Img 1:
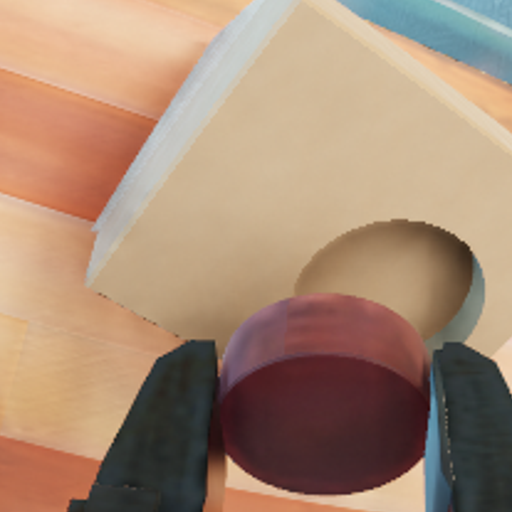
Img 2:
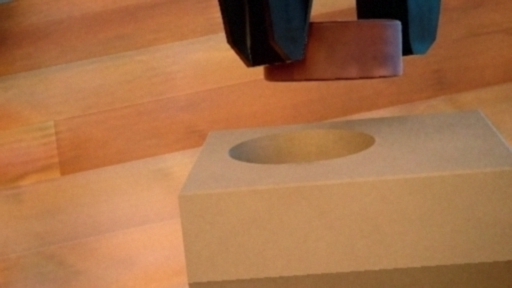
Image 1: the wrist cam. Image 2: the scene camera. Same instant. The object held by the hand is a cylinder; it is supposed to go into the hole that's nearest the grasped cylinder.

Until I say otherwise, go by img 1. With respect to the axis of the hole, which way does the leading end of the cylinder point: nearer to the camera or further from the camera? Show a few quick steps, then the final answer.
If it were straight, the cylinder would be seen about 41° from end-on
It's seen about 45° from end-on
Its tail end leans 45 - 41 = 4° further from the camera, so its leading end points nearer to the camera
So: nearer
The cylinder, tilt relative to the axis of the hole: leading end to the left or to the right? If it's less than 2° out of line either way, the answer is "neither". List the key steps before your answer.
Leading end at [326, 370]
10 mm back along its center line: [325, 407]
If it were straight, that would be at [332, 404]
The difference has a component of 7.2 px to the left
At about 5.35 px/mm, that's 7.2 / 5.35 = 1.3 mm
Its tail end leans asin(1.3 / 10) = 7° that way, so its leading end points to the right
So: right
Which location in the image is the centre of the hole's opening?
[389, 306]
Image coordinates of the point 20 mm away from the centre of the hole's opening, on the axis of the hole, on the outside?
[406, 365]
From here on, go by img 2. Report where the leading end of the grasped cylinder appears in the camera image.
[332, 79]
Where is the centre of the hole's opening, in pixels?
[301, 145]
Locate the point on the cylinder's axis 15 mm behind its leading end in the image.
[331, 28]
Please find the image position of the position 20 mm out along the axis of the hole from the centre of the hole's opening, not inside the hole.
[295, 77]
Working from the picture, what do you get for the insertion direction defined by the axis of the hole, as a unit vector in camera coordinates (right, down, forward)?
[0.10, 0.97, 0.22]
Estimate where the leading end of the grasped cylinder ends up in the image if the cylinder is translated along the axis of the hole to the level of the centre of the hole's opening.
[337, 134]
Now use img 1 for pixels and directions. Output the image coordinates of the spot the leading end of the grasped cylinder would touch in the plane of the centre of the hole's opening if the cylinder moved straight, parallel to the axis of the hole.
[318, 320]
